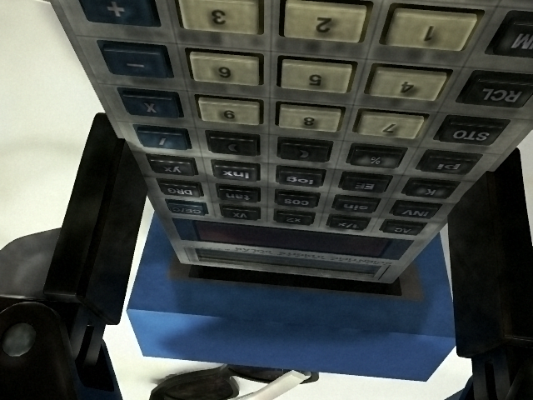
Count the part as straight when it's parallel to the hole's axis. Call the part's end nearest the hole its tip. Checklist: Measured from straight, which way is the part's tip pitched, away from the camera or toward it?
The tip is pitched 15° away from the camera.

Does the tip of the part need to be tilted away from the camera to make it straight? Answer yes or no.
no

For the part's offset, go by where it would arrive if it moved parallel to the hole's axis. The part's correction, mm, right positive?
3 mm

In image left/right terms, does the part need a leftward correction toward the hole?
No

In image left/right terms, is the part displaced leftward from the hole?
Yes
